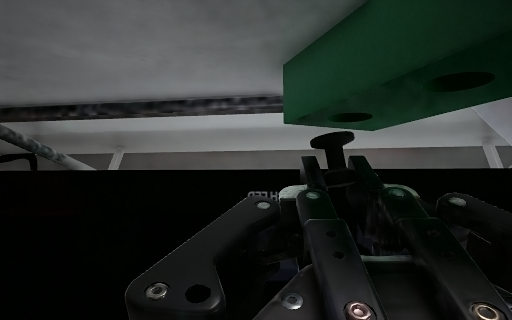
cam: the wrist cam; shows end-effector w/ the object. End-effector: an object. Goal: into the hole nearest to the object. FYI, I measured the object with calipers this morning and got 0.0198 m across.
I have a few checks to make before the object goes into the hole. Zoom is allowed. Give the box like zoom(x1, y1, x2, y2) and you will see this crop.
zoom(250, 70, 410, 230)
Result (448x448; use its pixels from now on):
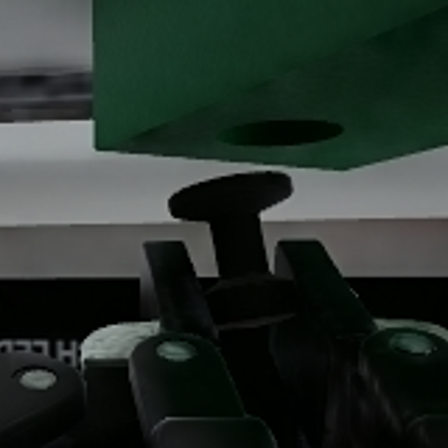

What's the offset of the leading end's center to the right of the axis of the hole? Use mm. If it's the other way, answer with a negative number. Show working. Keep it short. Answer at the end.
Leading end at [228, 187], hole at [279, 134]
Gap along the axis ≈ 9.3 mm
Pushed straight in, it lands at [226, 130]
Its miss has a component of 52.1 px to the left
Scale that way ≈ 6.26 px/mm
Offset = 52.1 / 6.26 = 8.3 mm
Final answer: -8.3

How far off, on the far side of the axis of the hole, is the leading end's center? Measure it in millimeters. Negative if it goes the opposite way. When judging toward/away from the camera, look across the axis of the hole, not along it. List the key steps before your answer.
Leading end at [228, 187], hole at [279, 134]
Gap along the axis ≈ 9.3 mm
Pushed straight in, it lands at [226, 130]
Its miss has a component of 6.3 px nearer to the camera
Scale that way ≈ 1.3 px/mm
Offset = 6.3 / 1.3 = 4.8 mm
Final answer: -4.8

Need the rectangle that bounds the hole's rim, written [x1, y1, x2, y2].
[216, 119, 343, 146]

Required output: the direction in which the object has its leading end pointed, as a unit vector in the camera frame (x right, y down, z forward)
[-0.14, -0.97, 0.17]

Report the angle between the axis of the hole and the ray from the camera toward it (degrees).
78°

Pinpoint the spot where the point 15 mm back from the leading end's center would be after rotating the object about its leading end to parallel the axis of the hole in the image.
[230, 279]
